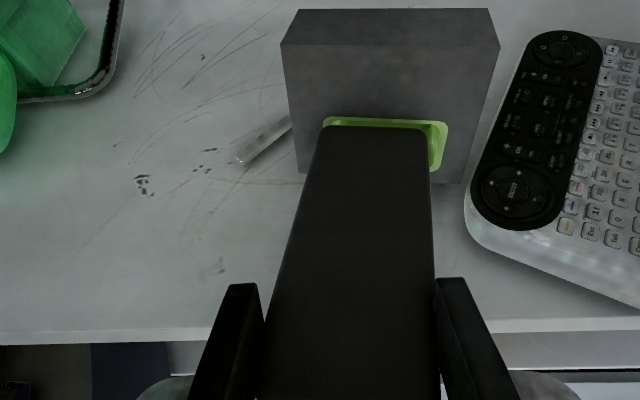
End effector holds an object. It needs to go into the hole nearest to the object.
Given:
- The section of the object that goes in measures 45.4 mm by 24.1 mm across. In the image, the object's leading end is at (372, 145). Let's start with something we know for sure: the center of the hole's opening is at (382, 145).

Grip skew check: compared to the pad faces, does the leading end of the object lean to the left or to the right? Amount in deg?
8° right

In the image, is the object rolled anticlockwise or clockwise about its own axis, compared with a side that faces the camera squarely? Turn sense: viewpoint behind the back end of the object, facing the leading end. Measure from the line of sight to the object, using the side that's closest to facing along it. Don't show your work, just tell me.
Anticlockwise

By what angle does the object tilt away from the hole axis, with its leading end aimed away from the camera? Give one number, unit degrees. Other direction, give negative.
1

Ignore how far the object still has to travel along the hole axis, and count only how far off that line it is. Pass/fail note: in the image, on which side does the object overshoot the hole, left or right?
Left

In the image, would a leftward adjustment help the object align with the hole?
No

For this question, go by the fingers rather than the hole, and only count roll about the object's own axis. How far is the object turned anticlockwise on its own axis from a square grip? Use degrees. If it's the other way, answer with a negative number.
-1
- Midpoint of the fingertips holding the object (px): (345, 300)
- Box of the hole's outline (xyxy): [329, 119, 441, 169]
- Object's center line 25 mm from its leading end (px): (367, 184)

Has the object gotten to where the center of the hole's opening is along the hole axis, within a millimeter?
Yes
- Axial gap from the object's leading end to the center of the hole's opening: 0.10 cm
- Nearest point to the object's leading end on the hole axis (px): (382, 146)
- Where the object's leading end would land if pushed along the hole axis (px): (372, 144)
